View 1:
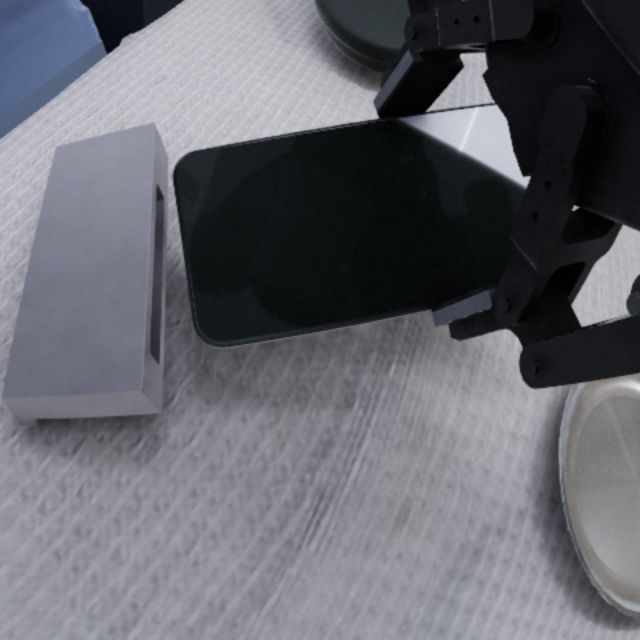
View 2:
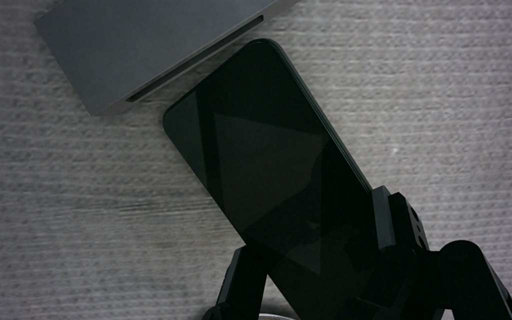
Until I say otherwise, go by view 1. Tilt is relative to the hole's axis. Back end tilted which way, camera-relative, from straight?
Away from the camera.
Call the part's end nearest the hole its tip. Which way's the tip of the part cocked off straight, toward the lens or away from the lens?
Toward
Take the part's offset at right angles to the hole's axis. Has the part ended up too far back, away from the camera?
No
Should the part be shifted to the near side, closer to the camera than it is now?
No
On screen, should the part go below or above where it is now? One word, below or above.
below
